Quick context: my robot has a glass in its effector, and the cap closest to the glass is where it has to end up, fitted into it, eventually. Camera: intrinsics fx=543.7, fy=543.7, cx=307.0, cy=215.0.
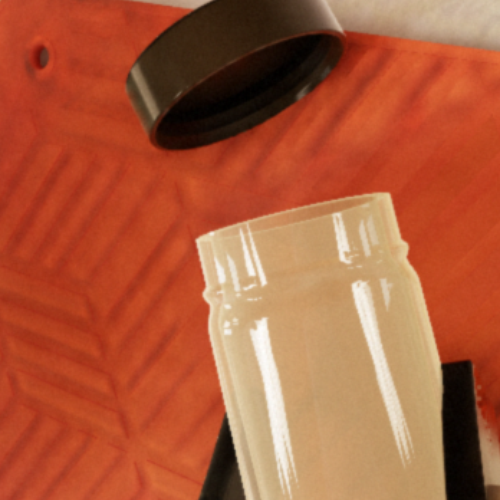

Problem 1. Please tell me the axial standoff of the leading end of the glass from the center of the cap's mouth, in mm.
28.4 mm
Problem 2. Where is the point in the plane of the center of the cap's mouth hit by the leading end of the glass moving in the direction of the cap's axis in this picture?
(236, 109)
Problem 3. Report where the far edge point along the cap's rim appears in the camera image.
(263, 122)
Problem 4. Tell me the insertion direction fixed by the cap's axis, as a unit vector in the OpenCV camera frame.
[-0.47, -0.88, 0.07]
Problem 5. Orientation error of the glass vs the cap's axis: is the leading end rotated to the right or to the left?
right
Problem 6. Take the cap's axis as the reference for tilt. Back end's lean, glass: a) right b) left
b
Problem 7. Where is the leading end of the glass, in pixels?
(293, 217)
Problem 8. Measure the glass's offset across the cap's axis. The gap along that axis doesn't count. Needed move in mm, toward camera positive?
2.8 mm
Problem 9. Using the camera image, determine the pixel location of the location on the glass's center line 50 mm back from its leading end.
(346, 437)
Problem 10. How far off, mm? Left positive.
4.5 mm
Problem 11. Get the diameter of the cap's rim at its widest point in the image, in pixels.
211 px
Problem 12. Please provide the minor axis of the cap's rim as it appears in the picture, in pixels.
67 px
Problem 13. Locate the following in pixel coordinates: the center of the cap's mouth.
(251, 97)
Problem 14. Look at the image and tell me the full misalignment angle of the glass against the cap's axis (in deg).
15°
